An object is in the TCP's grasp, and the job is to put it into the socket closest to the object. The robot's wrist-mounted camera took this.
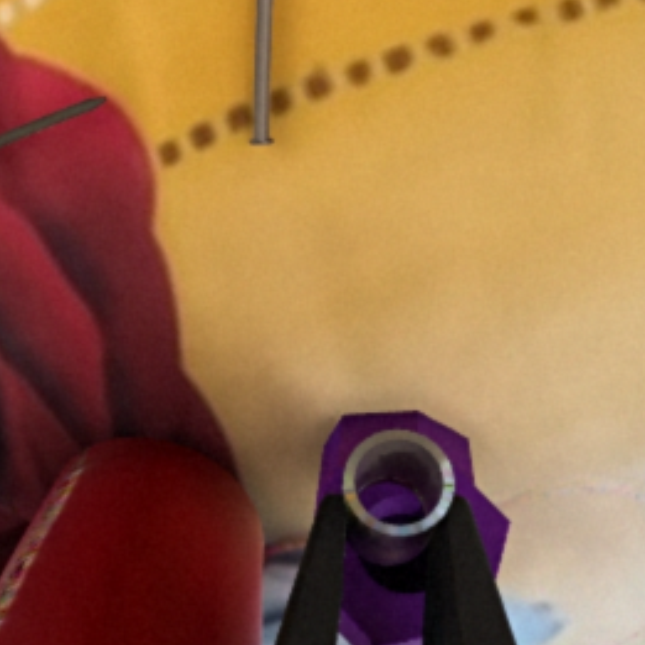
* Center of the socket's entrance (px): x=408, y=543
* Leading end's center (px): x=387, y=519
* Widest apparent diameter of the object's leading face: 94 px
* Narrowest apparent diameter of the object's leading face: 90 px
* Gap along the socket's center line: 10.5 mm
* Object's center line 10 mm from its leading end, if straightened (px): x=392, y=498
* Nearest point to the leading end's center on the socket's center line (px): x=414, y=525
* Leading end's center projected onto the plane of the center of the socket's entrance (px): x=383, y=537

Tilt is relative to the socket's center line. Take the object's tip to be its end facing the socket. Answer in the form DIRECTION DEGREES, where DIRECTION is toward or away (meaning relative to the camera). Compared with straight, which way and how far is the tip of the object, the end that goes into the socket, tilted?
away 3

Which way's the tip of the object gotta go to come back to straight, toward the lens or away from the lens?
Toward

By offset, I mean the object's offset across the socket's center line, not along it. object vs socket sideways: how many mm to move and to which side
4.3 mm, right

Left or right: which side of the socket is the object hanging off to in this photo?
left
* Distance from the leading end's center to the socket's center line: 4.3 mm
